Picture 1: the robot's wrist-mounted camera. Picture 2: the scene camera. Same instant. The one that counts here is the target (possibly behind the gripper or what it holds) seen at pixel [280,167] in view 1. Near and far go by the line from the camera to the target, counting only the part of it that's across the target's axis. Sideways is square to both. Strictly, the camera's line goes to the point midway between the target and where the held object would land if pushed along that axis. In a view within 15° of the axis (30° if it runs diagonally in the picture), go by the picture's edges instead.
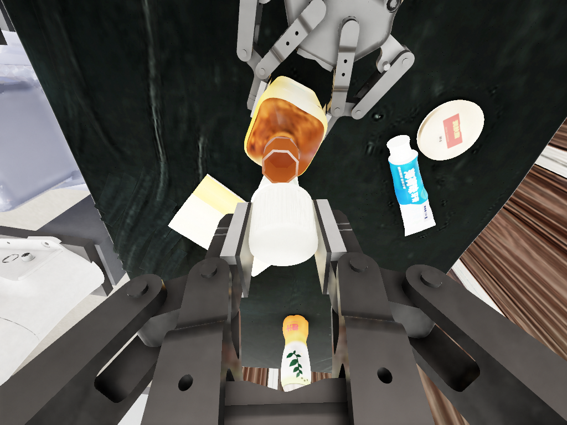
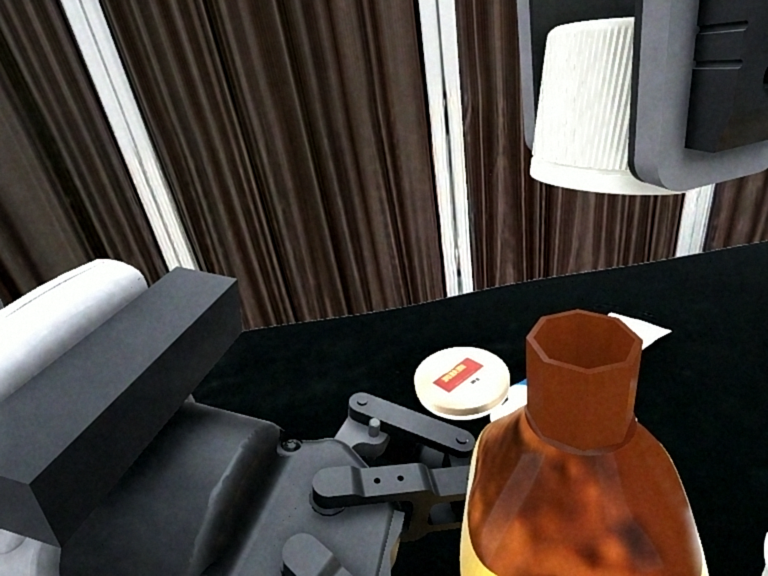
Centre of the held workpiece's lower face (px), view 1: [282, 206]
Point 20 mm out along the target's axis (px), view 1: [278, 183]
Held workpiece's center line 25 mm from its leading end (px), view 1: [283, 247]
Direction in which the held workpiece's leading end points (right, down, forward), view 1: [-0.02, -0.70, 0.71]
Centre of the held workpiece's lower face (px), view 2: [609, 178]
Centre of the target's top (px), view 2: [582, 338]
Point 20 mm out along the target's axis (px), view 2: [587, 255]
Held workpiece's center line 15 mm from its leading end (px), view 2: [626, 92]
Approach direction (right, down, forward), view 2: [0.15, 0.87, 0.48]
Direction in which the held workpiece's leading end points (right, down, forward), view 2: [0.00, 0.91, 0.40]
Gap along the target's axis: 34 mm
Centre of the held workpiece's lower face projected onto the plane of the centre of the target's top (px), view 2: [598, 325]
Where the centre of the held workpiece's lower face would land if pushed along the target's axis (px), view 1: [285, 176]
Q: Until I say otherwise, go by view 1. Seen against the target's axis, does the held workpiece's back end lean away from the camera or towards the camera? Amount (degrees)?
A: Away, 9°
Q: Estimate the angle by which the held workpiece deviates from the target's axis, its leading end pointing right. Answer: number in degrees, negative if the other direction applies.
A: -4
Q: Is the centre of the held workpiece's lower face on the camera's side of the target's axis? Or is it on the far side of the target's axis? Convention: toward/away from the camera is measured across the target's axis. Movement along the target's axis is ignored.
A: Far side
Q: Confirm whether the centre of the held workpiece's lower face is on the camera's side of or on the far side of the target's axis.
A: Far side
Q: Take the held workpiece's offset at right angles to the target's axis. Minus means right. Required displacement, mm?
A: 4 mm
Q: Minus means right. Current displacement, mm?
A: -4 mm
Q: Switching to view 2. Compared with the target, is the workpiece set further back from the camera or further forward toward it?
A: Further back
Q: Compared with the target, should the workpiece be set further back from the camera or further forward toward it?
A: Further forward
